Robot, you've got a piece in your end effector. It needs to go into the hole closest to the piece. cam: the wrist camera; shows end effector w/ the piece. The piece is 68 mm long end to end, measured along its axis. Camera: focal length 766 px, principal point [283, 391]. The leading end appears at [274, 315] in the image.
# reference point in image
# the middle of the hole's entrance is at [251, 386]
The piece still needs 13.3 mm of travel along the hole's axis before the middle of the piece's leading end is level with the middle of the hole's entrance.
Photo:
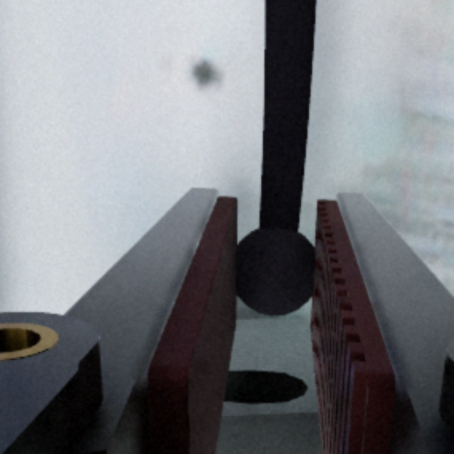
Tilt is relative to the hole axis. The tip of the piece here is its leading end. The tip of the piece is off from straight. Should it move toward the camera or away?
away

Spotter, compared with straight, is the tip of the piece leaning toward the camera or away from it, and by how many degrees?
Toward the camera, 2°
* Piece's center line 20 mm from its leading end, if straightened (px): [276, 189]
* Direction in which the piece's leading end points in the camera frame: [-0.03, 0.93, 0.35]
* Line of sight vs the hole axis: 68 degrees
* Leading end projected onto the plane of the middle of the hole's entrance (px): [272, 391]
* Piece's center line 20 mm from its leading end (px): [277, 189]
